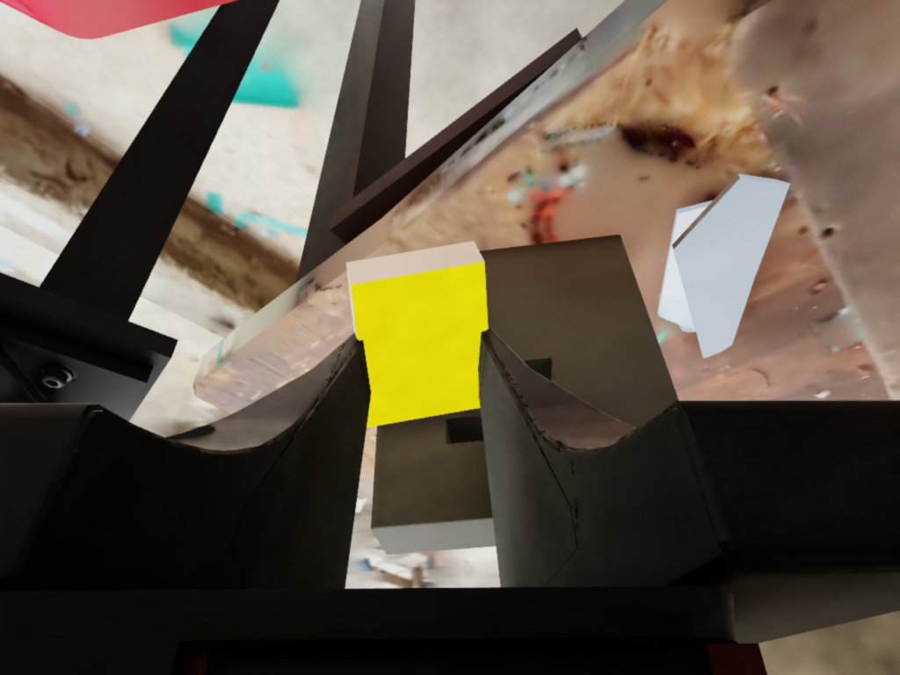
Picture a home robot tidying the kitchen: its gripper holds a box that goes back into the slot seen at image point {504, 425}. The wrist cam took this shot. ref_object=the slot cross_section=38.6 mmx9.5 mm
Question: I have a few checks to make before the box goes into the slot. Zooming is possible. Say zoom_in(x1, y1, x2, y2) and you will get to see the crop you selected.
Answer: zoom_in(240, 100, 710, 570)
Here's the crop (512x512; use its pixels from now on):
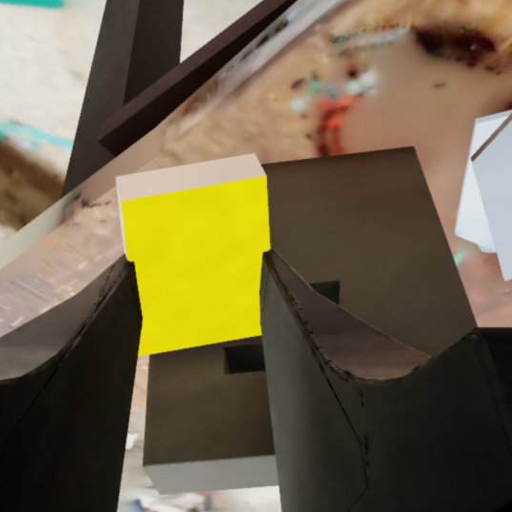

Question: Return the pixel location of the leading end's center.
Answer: (204, 332)

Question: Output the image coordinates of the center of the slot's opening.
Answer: (287, 354)

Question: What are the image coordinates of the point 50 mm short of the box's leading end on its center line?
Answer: (209, 181)

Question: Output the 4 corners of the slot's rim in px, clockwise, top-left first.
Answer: (223, 347), (349, 335), (355, 362), (224, 374)

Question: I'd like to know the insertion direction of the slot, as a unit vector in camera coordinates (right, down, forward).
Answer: [0.13, 0.64, 0.76]

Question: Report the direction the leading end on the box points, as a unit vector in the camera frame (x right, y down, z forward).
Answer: [-0.05, 0.74, 0.67]

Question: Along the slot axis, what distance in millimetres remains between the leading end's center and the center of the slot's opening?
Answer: 21.1 mm

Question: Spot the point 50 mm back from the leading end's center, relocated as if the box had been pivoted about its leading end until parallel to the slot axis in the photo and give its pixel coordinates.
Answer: (166, 202)

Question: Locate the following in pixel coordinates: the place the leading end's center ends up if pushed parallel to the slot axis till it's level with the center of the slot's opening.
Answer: (215, 370)

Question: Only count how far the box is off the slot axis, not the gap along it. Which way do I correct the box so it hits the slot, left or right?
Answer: right

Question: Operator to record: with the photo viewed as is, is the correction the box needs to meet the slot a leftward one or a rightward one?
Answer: Rightward

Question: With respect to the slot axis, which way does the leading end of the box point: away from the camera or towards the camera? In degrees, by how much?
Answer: towards, 6°

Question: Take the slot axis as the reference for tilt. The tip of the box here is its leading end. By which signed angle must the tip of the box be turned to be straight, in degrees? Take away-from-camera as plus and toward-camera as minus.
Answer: +6°

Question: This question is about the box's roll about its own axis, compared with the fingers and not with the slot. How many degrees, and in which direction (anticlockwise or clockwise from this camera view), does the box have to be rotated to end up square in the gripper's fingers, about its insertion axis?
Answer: 14°, clockwise

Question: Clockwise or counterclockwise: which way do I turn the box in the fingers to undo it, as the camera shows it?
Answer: clockwise

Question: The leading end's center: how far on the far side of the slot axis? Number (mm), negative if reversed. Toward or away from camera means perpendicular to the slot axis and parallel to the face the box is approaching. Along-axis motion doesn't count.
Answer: -0.6

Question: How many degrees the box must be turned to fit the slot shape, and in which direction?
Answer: 13° clockwise
